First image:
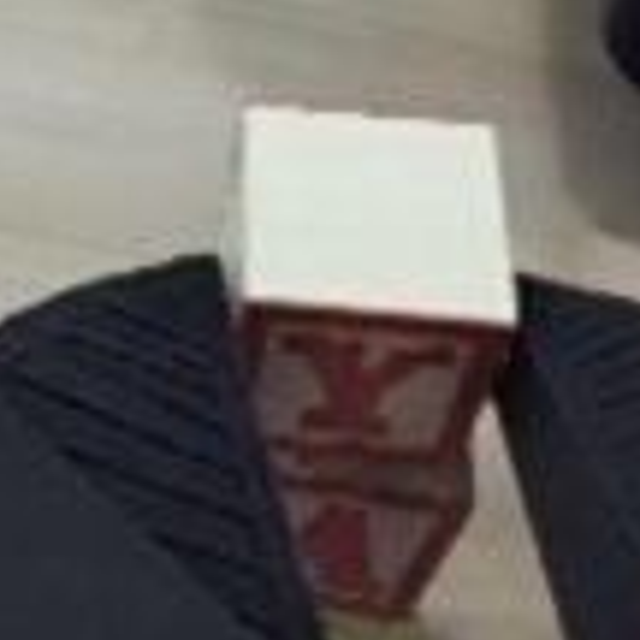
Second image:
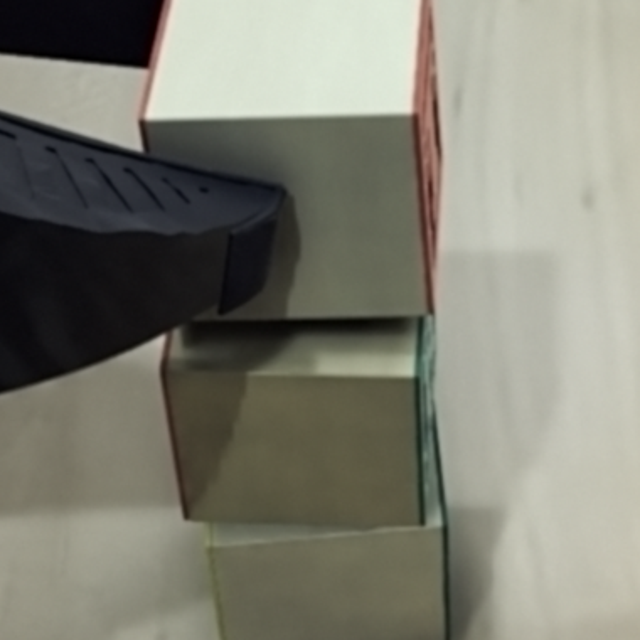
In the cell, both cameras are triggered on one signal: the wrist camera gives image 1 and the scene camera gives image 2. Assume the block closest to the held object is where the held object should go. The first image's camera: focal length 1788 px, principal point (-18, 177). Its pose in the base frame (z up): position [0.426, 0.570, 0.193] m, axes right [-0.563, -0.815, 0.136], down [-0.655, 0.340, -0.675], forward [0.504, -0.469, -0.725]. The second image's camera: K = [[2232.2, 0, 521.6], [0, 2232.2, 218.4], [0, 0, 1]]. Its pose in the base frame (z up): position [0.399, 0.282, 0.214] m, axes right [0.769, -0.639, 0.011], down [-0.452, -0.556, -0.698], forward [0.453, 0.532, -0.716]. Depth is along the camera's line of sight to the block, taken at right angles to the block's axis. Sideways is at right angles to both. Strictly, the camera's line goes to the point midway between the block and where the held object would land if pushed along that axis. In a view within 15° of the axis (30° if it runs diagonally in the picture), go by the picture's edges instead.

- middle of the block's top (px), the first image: (355, 385)
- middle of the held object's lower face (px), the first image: (330, 357)
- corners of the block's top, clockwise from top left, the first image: (241, 274), (461, 312), (479, 507), (238, 465)
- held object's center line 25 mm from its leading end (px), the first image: (367, 229)
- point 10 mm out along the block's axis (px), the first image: (378, 336)
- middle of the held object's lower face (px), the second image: (313, 238)
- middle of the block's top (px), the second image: (301, 279)
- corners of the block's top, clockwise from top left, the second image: (189, 189), (434, 195), (421, 377), (157, 371)
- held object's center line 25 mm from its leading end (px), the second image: (293, 67)
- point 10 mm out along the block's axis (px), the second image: (296, 221)
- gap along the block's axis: 3 mm
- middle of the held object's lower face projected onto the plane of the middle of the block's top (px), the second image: (315, 255)
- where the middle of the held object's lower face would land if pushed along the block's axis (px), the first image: (323, 371)
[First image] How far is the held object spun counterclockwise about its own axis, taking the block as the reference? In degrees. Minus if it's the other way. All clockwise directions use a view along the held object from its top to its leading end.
1
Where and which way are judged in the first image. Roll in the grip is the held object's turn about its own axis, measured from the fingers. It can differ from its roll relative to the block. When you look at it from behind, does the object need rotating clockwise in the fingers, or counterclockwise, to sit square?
counterclockwise
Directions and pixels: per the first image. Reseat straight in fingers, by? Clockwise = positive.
-4°
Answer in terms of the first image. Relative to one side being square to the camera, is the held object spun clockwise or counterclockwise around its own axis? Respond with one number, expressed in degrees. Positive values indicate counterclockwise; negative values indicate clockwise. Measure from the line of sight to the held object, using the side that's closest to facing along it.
15
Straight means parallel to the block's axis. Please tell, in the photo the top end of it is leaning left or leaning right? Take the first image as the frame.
left
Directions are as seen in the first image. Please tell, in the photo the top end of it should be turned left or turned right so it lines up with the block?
right
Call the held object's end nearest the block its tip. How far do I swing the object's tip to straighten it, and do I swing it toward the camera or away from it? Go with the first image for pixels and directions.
5°, toward the camera
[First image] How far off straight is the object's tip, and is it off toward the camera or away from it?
5°, away from the camera
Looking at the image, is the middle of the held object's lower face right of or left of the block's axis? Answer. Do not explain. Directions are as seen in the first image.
left
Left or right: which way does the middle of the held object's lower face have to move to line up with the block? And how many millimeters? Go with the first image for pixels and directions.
right, 4 mm
